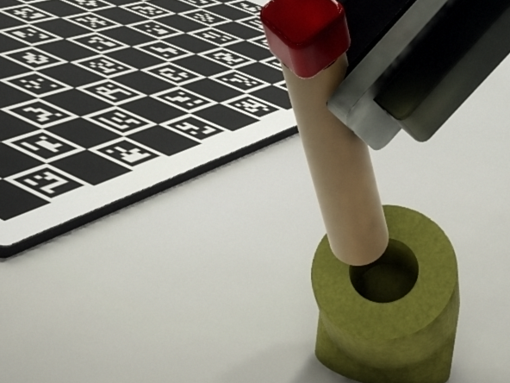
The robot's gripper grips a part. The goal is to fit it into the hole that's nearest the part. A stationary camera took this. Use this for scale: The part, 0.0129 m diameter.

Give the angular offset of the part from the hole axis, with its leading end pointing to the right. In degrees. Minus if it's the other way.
1
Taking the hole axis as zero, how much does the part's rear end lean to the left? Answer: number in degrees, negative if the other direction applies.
1
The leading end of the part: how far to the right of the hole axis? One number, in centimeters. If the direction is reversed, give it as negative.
-0.40
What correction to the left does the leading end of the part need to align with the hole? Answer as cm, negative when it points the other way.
-0.40
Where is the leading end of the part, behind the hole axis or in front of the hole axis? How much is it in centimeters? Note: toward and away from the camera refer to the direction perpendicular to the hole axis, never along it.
in front, 0.16 cm
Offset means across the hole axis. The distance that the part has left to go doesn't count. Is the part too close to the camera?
Yes.
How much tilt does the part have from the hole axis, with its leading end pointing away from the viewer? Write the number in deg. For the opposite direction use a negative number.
0
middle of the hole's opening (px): [383, 270]
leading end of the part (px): [358, 238]
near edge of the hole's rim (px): [390, 302]
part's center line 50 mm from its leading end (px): [329, 120]
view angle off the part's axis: 26°
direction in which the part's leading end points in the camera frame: [0.13, 0.54, 0.83]
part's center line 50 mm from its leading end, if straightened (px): [332, 121]
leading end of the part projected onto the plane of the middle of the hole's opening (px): [368, 279]
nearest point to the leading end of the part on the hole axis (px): [375, 227]
